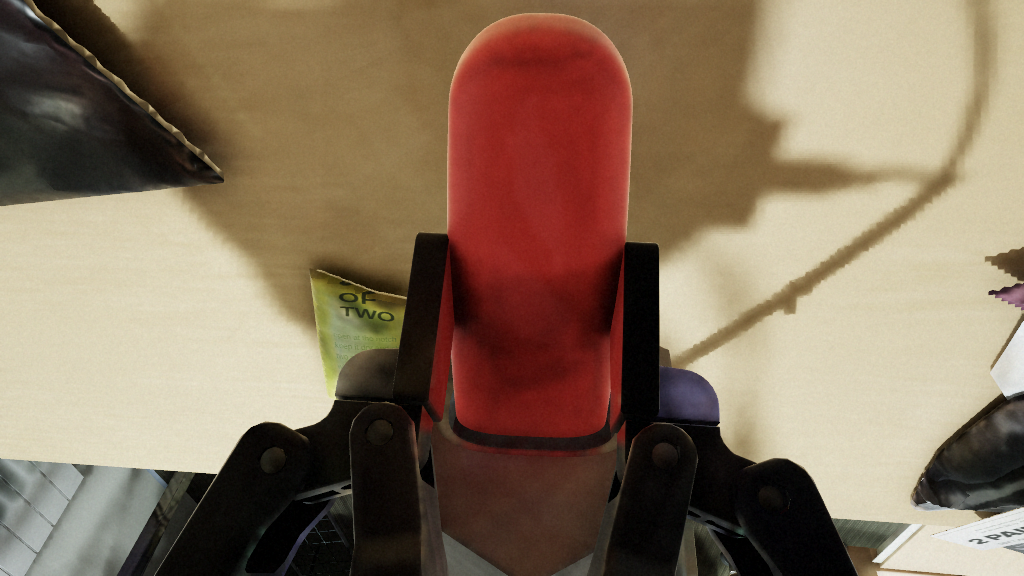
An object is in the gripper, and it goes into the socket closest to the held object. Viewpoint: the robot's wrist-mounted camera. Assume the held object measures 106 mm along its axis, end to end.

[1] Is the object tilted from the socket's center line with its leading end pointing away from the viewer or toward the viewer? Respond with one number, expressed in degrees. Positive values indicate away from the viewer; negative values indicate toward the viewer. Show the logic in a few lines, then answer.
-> If it were straight, the object would be seen about 33° from end-on
It's seen about 38° from end-on
Its rear end leans 38 - 33 = 5° away from the viewer, so its leading end points toward the viewer
Answer: -5
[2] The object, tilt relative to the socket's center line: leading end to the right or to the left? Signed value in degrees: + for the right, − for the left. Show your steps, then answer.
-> Leading end at (531, 408)
50 mm back along its center line: (534, 271)
If it were straight, that would be at (536, 286)
The difference has a component of 2.8 px to the left
At about 4.4 px/mm, that's 2.8 / 4.4 = 0.6 mm
Its rear end leans asin(0.6 / 50) = 1° that way, so its leading end points to the right
Answer: 1
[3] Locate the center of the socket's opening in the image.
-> (532, 409)
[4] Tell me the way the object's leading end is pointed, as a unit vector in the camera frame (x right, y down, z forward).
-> [0.00, 0.76, 0.65]
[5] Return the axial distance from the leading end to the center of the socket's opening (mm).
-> 1.1 mm
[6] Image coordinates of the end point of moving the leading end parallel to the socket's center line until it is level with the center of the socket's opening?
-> (530, 410)
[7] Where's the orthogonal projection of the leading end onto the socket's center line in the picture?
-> (532, 407)
